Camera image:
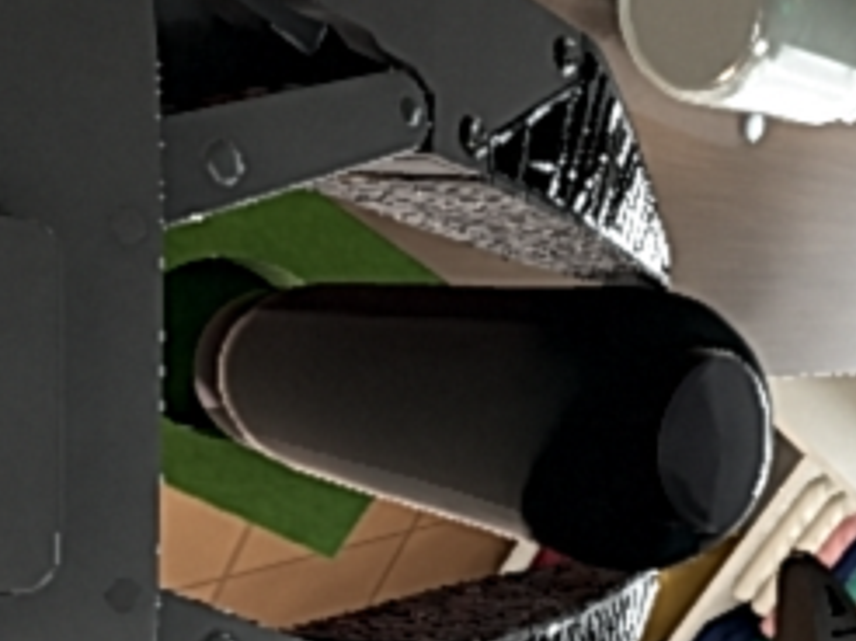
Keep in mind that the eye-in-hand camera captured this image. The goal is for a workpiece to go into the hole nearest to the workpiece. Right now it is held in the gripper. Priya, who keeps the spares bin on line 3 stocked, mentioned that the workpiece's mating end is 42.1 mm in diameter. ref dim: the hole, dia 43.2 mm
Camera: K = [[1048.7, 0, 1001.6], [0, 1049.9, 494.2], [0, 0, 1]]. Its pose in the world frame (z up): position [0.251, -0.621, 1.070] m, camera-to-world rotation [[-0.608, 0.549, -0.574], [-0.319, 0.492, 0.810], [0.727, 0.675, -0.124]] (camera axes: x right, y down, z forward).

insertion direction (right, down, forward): [-0.75, -0.15, 0.64]
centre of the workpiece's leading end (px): (287, 371)

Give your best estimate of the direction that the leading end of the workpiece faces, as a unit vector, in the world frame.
[0.17, 0.59, -0.79]
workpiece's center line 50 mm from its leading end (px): (421, 393)
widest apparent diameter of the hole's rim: 222 px
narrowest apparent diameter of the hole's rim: 183 px
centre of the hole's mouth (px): (241, 350)

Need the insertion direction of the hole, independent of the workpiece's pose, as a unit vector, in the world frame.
[0.01, 0.69, -0.73]

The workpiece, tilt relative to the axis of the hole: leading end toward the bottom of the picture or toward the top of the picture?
up

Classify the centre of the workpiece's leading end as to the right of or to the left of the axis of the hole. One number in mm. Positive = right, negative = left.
2.6
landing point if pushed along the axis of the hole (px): (256, 364)

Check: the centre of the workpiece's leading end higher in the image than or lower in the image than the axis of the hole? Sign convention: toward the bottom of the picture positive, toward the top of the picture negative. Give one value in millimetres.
3.5

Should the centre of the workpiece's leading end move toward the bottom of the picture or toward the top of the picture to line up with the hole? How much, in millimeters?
up, 3.5 mm

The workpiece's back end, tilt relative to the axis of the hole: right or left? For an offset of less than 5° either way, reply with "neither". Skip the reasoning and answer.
right
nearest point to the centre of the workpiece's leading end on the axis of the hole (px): (271, 356)
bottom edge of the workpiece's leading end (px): (298, 452)
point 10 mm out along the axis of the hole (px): (253, 352)
